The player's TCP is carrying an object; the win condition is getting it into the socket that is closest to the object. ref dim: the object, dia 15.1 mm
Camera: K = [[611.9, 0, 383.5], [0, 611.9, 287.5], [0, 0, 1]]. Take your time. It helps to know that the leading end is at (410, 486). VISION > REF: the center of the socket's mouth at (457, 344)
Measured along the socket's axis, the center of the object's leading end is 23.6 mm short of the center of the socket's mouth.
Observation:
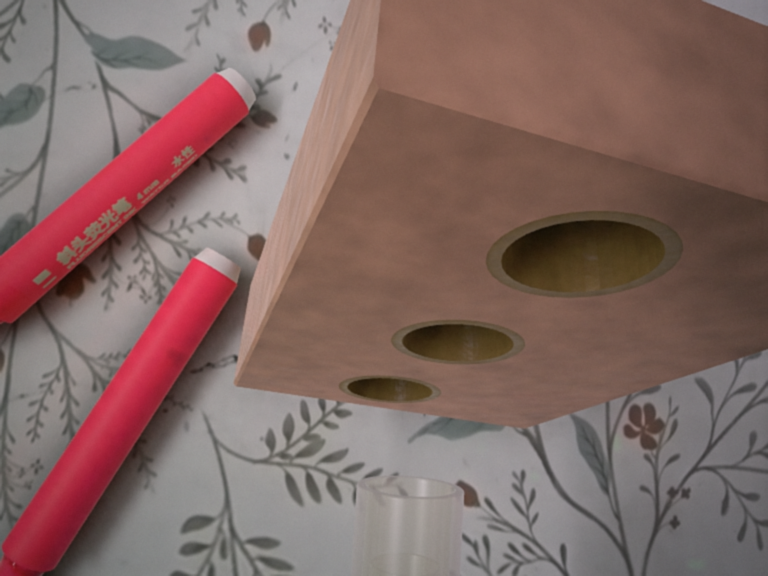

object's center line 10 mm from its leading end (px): (406, 559)
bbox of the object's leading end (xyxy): [357, 475, 463, 499]
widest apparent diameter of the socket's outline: 111 px
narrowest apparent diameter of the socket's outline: 37 px
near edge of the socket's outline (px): (459, 324)
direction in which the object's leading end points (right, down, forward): [0.06, -0.99, 0.11]
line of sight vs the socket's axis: 71 deg
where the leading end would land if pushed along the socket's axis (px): (417, 330)
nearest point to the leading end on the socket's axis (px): (454, 493)

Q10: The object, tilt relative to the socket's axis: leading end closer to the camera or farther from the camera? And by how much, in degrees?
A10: closer, 18 deg

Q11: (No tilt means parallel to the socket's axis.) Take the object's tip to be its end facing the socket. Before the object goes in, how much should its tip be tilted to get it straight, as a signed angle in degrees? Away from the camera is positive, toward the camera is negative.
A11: +18°

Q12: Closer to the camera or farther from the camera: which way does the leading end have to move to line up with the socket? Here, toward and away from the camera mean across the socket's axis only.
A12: farther

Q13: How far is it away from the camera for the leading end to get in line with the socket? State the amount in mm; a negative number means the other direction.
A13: 6
